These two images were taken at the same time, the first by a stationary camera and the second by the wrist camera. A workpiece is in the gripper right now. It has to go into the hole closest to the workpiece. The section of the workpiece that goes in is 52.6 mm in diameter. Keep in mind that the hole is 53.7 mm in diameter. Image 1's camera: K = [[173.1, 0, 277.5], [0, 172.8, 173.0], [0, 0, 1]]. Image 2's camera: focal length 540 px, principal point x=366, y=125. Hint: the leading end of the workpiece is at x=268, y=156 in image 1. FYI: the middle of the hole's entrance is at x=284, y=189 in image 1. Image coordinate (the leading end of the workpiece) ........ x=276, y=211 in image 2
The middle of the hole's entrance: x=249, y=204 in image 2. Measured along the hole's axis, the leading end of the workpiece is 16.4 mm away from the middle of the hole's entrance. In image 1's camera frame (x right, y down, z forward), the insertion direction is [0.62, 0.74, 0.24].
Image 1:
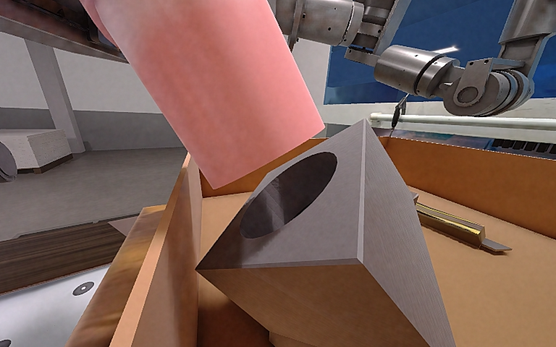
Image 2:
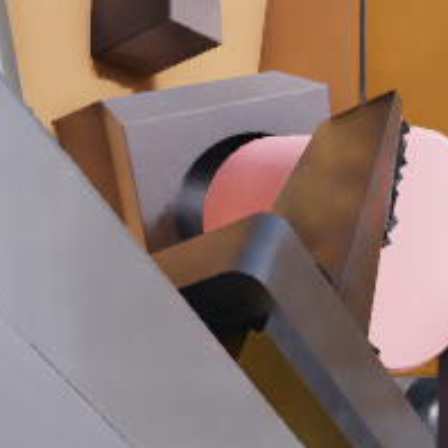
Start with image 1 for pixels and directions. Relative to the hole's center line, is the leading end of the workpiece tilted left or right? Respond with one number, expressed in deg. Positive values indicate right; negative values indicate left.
-11

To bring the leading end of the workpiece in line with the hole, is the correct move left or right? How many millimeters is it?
Left, 4 mm

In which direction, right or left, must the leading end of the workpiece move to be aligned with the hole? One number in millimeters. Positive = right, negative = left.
-4

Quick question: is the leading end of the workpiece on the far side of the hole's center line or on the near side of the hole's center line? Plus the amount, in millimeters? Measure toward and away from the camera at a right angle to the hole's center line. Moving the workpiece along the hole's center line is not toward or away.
Near side, 1 mm

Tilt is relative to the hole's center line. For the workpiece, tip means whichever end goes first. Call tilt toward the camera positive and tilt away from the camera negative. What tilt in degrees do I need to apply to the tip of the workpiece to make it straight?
-4°
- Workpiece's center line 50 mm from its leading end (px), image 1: x=204, y=42
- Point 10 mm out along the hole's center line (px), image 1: x=270, y=173
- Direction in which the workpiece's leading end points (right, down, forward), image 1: [0.48, 0.86, 0.17]
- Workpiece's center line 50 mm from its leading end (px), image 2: x=360, y=234
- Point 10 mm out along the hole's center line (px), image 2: x=259, y=212
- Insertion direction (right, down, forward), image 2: [-0.53, -0.19, 0.82]
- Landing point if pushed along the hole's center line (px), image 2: x=259, y=197
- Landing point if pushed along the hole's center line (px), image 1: x=291, y=184
